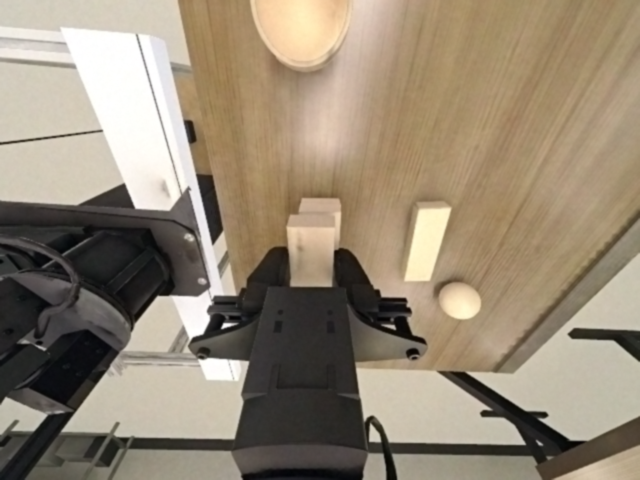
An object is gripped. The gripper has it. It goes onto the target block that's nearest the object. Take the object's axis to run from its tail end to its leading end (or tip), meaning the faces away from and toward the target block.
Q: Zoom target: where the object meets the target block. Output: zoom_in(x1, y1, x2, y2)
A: zoom_in(240, 160, 380, 300)
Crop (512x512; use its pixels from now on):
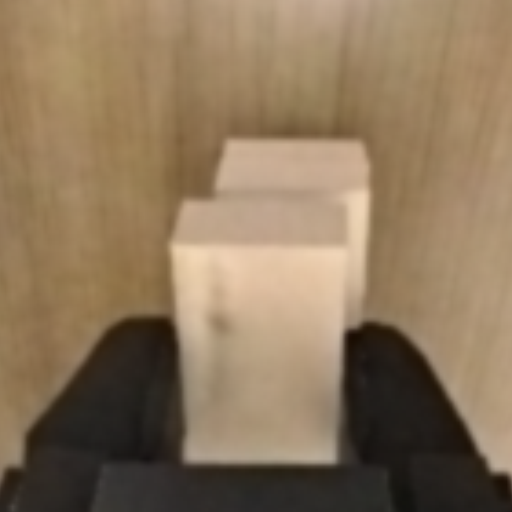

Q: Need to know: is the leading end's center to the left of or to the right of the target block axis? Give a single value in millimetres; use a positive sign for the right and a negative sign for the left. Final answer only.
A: -5

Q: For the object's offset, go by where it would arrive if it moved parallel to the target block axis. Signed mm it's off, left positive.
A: 5 mm

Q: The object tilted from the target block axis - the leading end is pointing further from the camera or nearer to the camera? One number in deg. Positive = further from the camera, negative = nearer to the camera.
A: 0

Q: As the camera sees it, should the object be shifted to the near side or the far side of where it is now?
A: the far side

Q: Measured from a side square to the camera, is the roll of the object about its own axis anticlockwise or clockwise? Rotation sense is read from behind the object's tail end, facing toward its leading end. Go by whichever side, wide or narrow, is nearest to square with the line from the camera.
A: Anticlockwise

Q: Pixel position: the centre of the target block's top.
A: (291, 321)

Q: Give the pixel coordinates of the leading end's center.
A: (264, 342)

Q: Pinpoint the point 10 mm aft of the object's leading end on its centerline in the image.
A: (262, 376)

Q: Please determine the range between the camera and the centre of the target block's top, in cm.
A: 17.3 cm

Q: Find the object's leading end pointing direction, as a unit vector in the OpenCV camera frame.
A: [0.00, -0.56, 0.83]

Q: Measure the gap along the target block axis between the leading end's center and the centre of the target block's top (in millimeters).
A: 16

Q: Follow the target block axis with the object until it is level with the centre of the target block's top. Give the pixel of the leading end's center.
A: (266, 297)
